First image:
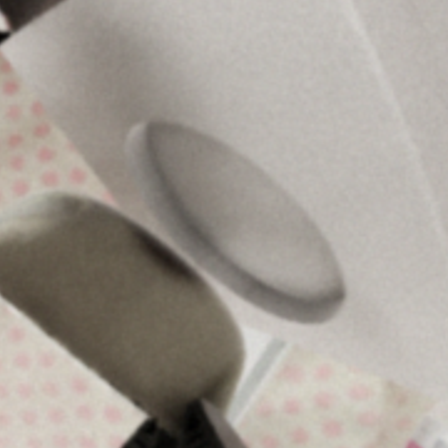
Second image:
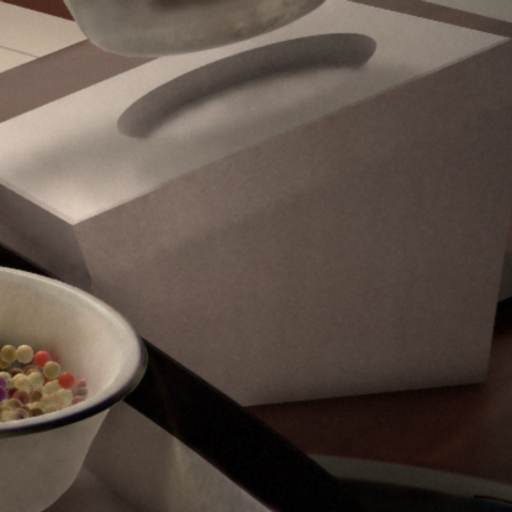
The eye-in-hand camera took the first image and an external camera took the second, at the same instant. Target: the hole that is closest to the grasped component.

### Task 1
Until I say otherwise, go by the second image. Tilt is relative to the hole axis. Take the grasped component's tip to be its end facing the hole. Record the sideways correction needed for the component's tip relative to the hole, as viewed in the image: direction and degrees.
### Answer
Right, 4.1°

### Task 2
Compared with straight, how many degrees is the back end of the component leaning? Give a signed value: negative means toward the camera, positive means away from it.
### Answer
+1.7°

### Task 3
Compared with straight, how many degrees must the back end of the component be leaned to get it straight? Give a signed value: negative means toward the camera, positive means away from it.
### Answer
-1.7°

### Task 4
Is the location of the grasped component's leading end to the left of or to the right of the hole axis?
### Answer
Left

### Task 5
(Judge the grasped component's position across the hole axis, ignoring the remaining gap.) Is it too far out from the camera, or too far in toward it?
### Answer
Too far in toward the camera, 12 mm.

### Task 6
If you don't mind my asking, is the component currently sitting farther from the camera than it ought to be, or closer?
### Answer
closer
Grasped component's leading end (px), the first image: [155, 259]
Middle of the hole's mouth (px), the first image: [227, 231]
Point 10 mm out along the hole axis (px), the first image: [207, 253]
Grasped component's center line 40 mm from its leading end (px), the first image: [74, 359]
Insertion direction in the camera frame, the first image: [0.65, -0.70, 0.29]
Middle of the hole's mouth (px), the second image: [244, 84]
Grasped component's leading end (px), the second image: [221, 32]
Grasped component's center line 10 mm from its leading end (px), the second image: [214, 2]
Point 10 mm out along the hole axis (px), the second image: [235, 55]
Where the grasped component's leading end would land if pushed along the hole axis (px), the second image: [241, 94]
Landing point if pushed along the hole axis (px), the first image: [197, 214]

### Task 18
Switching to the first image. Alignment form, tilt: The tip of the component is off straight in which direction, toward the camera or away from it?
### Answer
The tip is off straight by 2.0° toward the camera.

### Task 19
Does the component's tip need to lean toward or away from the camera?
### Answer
It needs to lean away from the camera.
